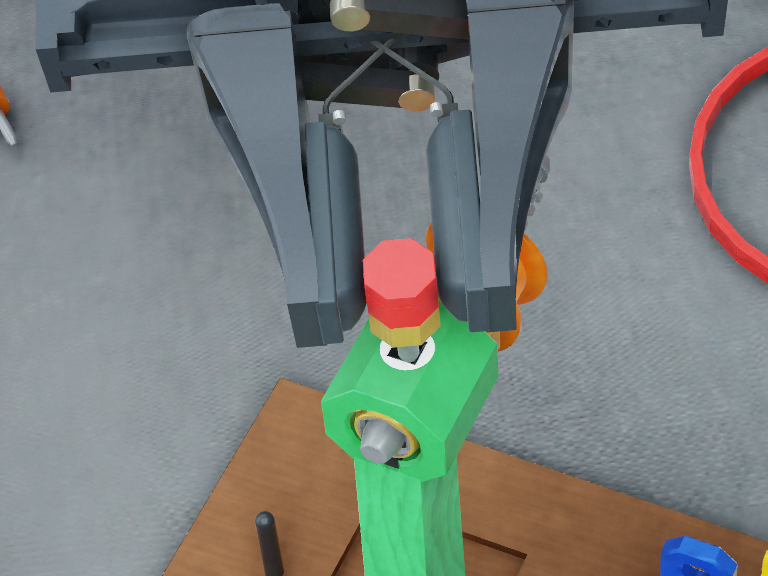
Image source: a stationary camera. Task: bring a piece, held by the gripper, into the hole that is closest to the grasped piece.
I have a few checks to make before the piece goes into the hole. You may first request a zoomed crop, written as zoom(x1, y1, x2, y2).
zoom(350, 270, 510, 430)
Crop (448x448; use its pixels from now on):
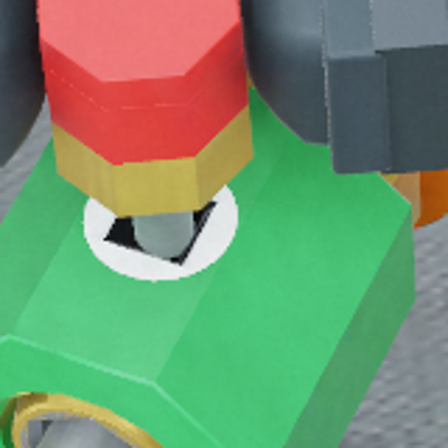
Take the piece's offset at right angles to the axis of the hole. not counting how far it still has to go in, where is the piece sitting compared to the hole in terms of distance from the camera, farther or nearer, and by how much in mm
nearer, 3.0 mm
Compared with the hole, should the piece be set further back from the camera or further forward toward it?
Further back
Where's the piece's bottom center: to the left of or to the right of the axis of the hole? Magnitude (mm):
0.3 mm right
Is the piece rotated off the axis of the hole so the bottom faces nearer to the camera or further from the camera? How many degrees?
5° further
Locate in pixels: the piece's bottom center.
[165, 242]
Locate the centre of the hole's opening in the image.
[160, 219]
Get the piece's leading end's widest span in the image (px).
55
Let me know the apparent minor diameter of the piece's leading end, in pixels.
46
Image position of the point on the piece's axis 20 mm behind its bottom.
[151, 112]
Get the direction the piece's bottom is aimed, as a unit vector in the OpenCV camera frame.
[0.07, 0.55, 0.83]
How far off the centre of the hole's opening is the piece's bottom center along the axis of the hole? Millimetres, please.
0.6 mm
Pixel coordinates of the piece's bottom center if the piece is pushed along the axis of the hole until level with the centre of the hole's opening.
[166, 247]
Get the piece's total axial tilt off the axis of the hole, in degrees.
5
